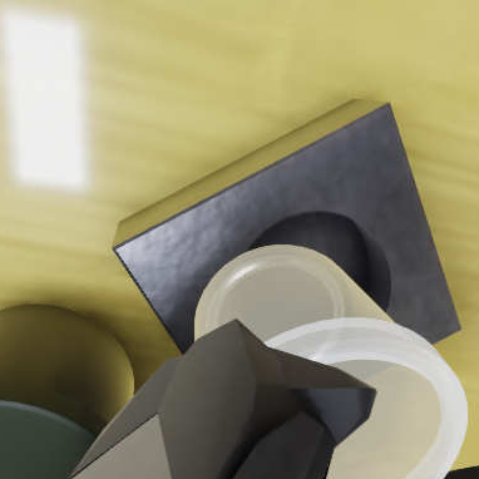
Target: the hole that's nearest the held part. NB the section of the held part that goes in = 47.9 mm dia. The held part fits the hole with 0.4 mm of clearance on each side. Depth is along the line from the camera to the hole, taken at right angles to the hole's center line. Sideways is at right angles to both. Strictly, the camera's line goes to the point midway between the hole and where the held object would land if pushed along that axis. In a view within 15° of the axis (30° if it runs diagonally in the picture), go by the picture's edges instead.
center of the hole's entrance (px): (314, 295)
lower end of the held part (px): (275, 318)
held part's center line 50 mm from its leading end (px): (328, 437)
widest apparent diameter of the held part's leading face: 159 px
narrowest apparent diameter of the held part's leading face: 136 px
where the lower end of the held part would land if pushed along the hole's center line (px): (267, 300)

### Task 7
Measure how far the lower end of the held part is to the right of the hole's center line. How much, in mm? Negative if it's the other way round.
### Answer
-13.0

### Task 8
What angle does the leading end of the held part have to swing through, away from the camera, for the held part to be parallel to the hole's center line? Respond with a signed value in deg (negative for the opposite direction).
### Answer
10

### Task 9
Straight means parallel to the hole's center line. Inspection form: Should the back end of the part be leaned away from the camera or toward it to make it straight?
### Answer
The back end should be leaned 10° toward the camera.
